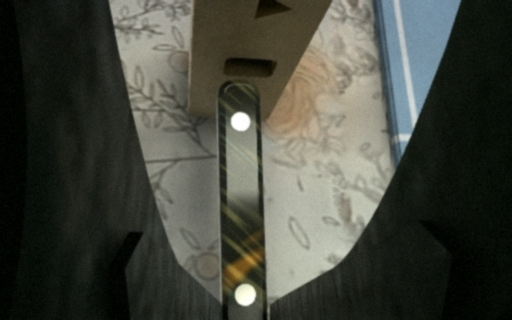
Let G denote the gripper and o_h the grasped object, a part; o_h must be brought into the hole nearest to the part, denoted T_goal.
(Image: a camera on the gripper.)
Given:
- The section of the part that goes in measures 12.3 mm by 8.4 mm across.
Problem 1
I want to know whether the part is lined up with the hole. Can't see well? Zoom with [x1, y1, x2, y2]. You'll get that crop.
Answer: [130, 0, 370, 240]
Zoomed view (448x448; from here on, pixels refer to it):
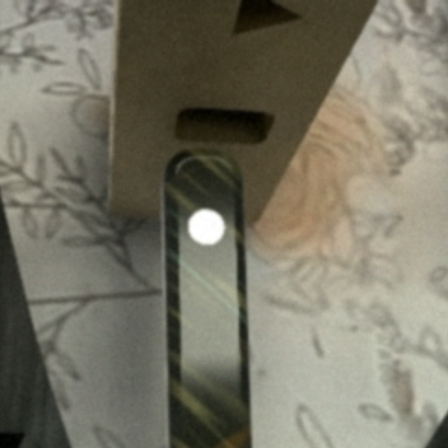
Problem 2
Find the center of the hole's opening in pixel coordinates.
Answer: (223, 126)
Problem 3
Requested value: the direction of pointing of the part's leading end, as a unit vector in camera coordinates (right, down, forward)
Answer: [-0.03, -0.98, 0.20]
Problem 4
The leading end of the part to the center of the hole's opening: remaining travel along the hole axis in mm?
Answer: 3 mm
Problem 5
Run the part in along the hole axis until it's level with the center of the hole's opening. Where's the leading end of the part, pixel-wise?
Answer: (200, 135)
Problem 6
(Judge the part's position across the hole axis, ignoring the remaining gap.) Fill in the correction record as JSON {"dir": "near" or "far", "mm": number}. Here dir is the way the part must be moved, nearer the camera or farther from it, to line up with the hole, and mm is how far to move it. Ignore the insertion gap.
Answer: {"dir": "near", "mm": 3}
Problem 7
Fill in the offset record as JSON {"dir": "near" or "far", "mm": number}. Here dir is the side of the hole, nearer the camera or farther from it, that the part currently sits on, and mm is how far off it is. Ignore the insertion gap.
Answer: {"dir": "far", "mm": 3}
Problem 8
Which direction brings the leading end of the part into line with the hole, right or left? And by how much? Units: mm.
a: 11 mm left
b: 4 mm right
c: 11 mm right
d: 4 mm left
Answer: b
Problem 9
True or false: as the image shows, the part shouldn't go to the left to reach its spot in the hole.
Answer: True
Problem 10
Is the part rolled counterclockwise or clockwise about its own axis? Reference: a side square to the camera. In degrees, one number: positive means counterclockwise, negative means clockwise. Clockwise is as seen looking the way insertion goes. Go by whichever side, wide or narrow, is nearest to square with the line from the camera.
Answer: -7
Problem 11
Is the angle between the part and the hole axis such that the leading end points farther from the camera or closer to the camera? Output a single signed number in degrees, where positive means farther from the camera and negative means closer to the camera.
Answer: -4
